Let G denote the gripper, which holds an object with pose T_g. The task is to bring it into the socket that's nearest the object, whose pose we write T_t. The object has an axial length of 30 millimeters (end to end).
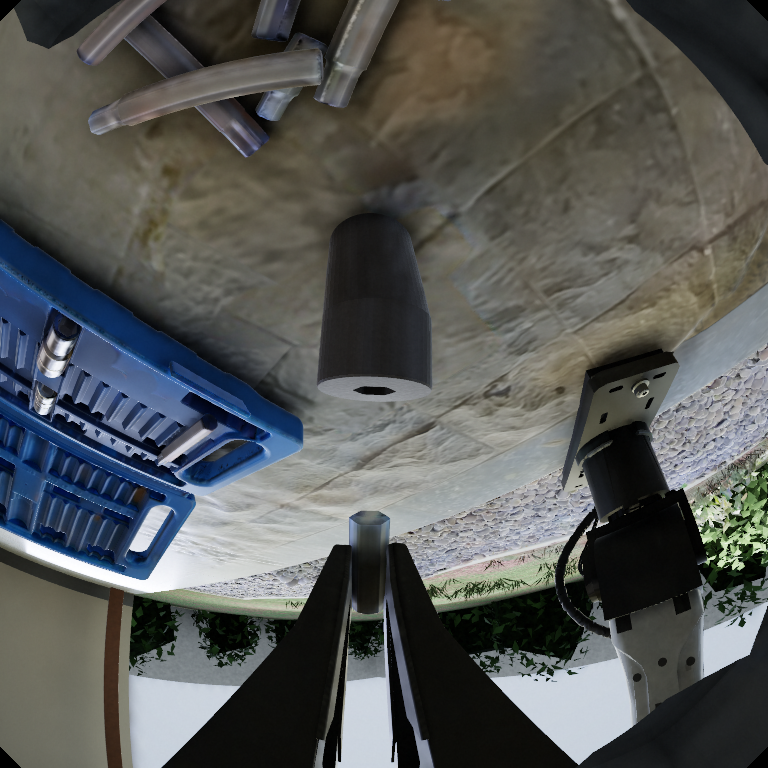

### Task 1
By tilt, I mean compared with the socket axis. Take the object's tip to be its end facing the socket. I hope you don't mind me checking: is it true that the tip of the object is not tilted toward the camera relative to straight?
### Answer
No
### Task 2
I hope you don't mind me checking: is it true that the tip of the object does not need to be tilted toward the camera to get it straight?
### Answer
Yes
